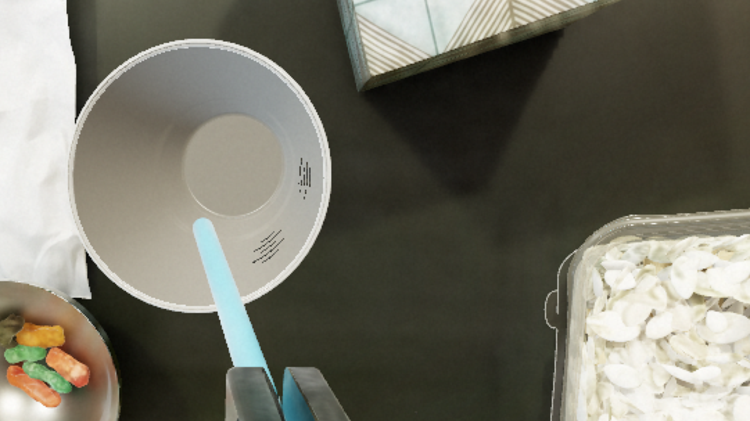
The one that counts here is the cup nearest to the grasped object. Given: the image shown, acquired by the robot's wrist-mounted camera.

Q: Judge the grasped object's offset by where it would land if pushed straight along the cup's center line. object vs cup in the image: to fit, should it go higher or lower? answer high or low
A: high
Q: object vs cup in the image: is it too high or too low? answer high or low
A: low
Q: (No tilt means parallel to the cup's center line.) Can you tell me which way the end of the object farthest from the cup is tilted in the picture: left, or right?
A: Right
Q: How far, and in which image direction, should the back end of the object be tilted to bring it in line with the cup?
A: 12° to the left
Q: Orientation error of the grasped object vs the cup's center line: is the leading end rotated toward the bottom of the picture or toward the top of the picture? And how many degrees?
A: 11° up
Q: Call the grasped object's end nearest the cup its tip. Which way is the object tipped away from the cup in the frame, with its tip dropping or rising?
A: rising
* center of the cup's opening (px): (194, 181)
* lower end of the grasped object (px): (202, 227)
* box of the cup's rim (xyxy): [70, 45, 324, 307]
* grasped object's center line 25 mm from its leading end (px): (210, 248)
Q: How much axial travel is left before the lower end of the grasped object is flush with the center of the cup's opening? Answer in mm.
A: Can't tell exactly from nearly end-on: roughly 16 to 49 mm. A side view would settle it.
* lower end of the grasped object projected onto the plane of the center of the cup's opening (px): (208, 222)
